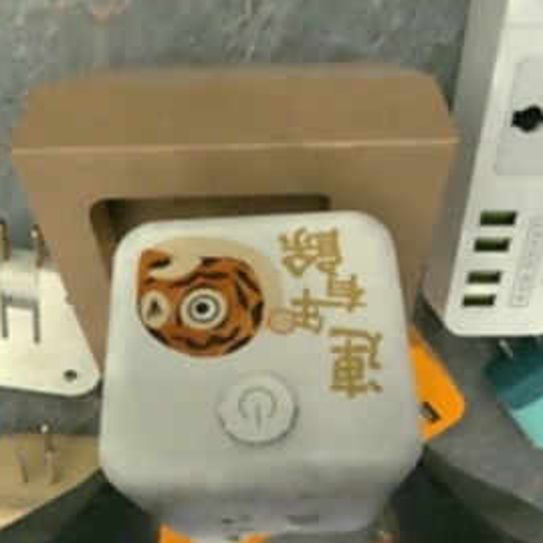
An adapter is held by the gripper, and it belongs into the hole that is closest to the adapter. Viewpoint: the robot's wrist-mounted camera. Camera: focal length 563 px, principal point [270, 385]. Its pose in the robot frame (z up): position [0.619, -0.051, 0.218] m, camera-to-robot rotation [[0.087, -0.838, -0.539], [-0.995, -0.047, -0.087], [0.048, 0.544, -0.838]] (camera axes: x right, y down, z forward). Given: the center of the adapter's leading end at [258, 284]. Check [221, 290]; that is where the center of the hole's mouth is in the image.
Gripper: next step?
Swing the adapter's tail end 13° to the near side, pivoting on its leading end. Move the adapter 9.7 mm left and 15.4 mm to the far side. Then slide it straight in.
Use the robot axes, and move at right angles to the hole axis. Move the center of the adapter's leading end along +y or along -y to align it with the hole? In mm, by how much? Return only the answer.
+y, 8.9 mm
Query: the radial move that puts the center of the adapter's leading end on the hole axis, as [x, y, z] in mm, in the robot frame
[-14.9, 8.9, -5.5]
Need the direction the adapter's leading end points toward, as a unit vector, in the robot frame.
[0.56, 0.05, -0.83]
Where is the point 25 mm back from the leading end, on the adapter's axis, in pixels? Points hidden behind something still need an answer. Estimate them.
[261, 375]
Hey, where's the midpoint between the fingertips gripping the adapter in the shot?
[265, 418]
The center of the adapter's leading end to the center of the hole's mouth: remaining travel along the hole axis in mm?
13.5 mm
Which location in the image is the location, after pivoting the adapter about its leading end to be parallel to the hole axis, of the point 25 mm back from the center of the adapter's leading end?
[260, 362]
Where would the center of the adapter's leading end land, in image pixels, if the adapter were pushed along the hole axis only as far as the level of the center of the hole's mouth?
[257, 248]
